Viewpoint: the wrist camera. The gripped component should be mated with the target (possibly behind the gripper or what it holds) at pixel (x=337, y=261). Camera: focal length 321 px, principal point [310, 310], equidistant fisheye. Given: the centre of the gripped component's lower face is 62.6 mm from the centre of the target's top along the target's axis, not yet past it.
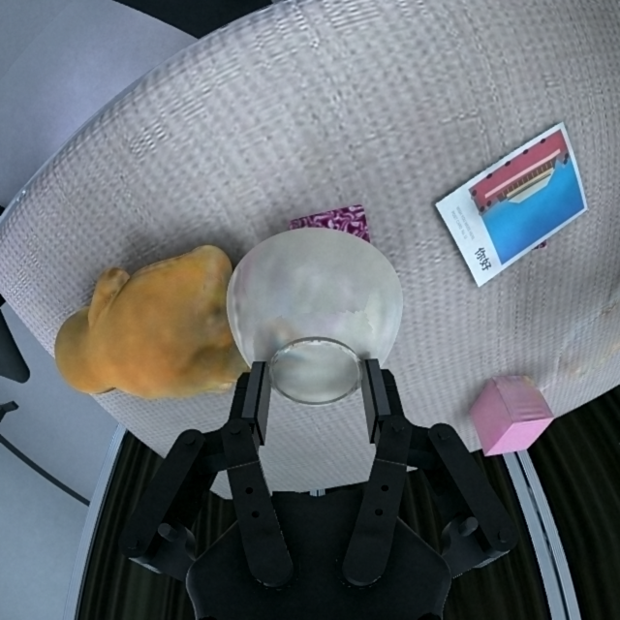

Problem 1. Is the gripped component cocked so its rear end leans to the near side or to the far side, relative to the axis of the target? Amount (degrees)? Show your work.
Leading end at [314, 310]
50 mm back along its center line: [315, 363]
If it were straight, that would be at [315, 365]
The difference has a component of 1.7 px to the near side
At about 1.32 px/mm, that's 1.7 / 1.32 = 1.3 mm
Its rear end leans asin(1.3 / 50) = 1° that way, so its leading end points to the far side
Final answer: Near side, 1 deg
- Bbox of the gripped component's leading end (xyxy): [226, 227, 402, 372]
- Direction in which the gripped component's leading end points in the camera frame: [0.00, -0.56, 0.83]
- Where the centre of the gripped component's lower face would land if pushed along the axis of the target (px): [314, 266]
